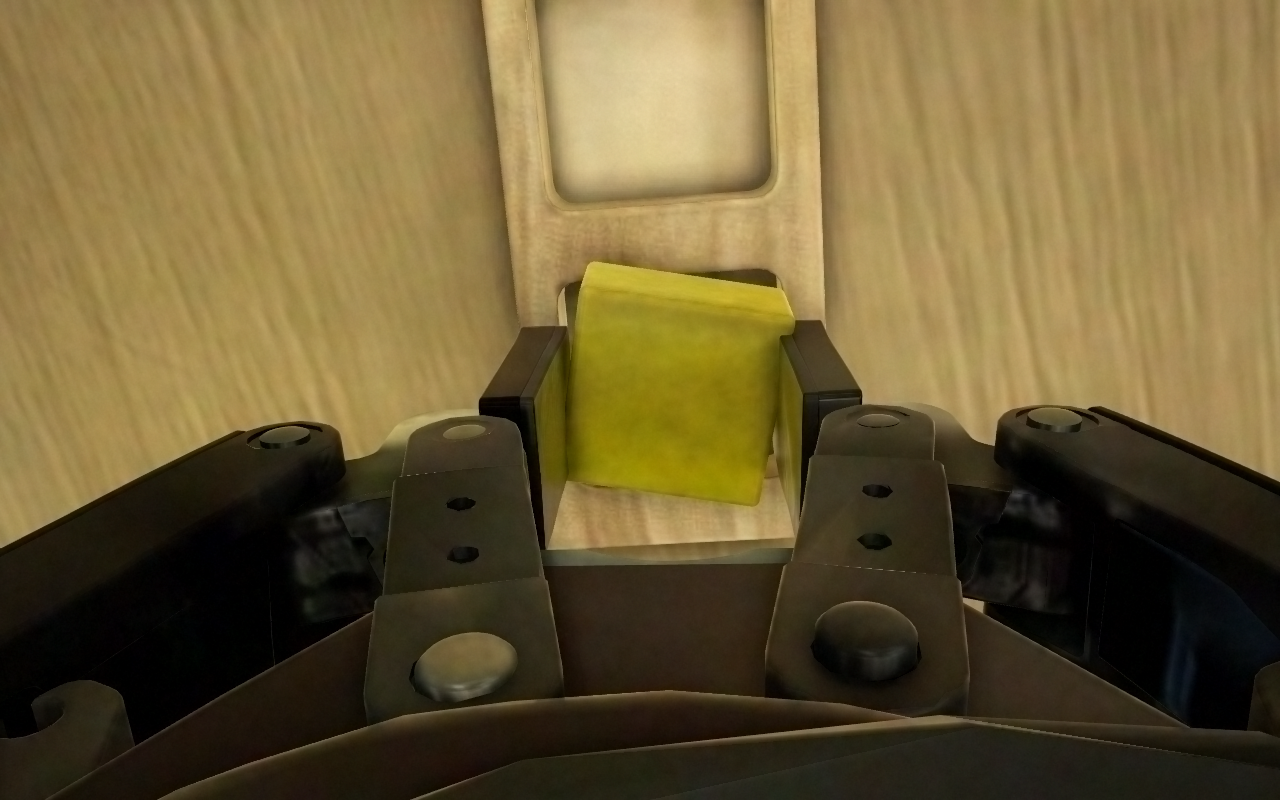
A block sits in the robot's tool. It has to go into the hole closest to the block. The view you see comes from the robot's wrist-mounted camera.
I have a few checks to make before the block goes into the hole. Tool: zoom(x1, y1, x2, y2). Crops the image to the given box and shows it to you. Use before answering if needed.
zoom(380, 20, 970, 610)
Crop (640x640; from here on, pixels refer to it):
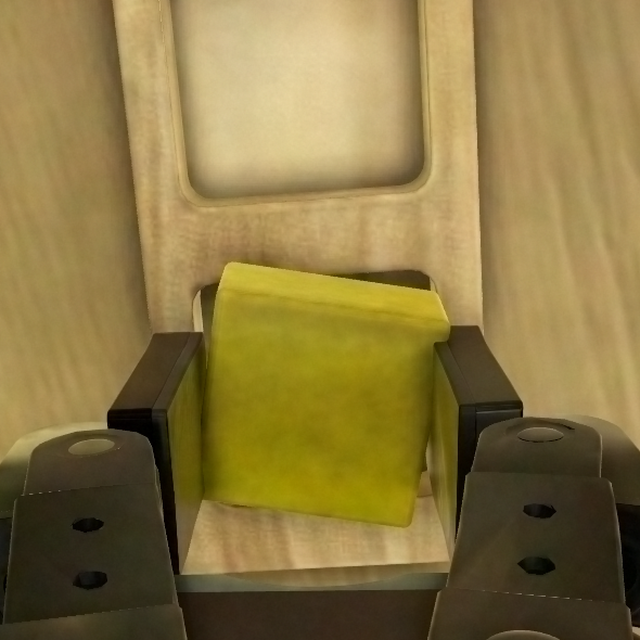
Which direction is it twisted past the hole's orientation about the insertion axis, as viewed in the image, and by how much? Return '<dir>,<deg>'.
clockwise,12.3
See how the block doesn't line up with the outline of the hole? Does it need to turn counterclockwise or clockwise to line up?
counterclockwise
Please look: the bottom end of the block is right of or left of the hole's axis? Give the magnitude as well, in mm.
Left, 0.6 mm
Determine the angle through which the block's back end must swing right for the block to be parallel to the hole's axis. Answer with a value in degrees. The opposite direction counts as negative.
-0.4
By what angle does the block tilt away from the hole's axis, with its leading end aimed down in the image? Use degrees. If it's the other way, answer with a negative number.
-3.6
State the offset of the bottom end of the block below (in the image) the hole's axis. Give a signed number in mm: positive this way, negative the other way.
-7.2
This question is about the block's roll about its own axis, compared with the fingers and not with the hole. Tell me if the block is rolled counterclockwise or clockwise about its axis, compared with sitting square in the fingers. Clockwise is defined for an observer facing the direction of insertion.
Clockwise
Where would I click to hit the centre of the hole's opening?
[321, 392]
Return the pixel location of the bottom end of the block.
[317, 374]
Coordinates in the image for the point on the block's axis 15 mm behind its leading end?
[317, 408]
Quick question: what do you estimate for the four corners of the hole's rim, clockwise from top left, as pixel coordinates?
[189, 283], [439, 267], [447, 496], [211, 508]
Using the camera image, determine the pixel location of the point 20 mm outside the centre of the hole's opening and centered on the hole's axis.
[320, 429]
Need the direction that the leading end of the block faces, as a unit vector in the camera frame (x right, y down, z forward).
[0.03, -0.35, 0.94]
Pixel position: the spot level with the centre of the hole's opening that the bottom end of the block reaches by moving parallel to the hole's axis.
[317, 349]
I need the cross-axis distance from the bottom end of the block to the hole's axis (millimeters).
7.2 mm
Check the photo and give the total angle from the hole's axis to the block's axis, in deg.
3.6°
